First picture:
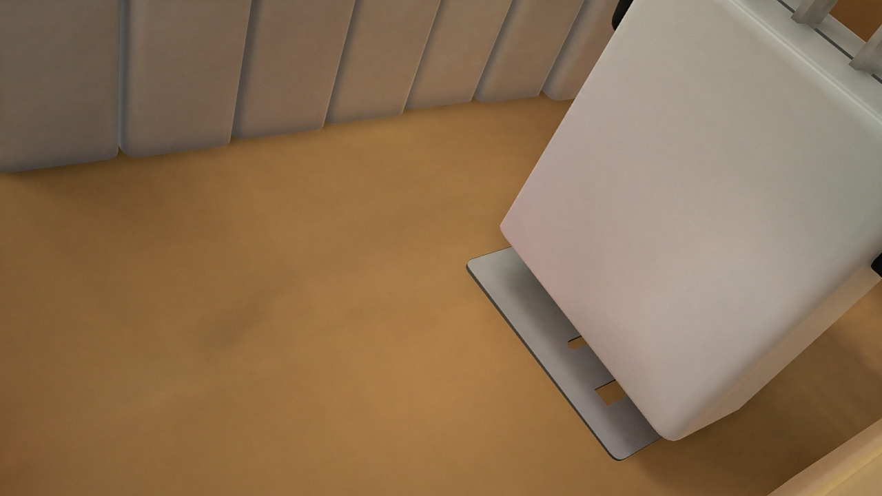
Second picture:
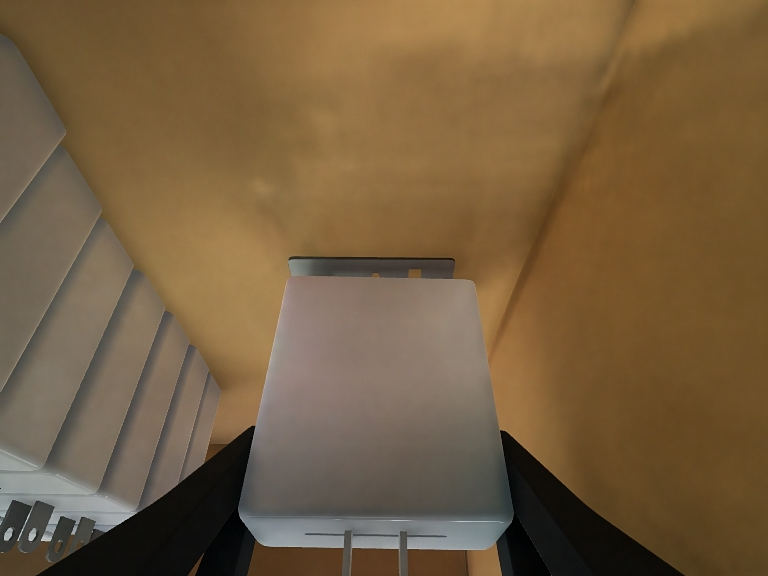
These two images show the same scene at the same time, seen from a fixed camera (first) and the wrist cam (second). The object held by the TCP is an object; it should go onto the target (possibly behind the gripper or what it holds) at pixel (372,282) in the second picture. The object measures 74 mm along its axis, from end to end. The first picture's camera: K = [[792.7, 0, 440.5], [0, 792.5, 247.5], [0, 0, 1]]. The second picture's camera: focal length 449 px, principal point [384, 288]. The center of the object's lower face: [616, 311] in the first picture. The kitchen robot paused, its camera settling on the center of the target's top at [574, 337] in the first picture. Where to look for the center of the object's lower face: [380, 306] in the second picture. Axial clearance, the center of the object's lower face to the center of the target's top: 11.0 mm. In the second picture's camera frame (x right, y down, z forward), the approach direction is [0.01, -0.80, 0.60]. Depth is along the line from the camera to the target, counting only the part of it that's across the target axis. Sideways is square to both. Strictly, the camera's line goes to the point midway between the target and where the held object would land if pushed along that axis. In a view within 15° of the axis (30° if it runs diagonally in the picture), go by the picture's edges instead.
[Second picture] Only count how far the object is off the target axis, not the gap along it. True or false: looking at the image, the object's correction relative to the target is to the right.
False
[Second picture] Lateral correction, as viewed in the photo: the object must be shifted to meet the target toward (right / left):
Left
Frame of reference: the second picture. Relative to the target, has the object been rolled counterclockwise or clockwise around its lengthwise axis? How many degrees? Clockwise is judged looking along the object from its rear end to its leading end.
clockwise, 1.4°
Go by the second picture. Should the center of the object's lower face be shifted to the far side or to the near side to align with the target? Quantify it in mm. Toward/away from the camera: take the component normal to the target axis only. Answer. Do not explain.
far side, 2.7 mm
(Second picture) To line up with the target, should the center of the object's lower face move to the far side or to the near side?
far side
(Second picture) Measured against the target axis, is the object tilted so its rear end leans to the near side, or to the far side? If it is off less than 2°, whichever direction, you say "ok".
near side
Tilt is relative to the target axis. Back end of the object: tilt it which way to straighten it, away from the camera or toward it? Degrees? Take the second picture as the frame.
Away from the camera, 5.1°
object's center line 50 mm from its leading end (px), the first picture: [780, 108]
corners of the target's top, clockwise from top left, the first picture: [462, 260], [541, 236], [694, 418], [616, 463]
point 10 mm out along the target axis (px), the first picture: [596, 307]
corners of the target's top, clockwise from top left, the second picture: [285, 258], [456, 259], [448, 304], [297, 303]
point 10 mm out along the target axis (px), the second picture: [371, 308]
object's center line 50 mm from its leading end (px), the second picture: [376, 476]
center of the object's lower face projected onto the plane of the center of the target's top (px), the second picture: [381, 277]
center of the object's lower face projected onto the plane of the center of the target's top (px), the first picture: [592, 344]
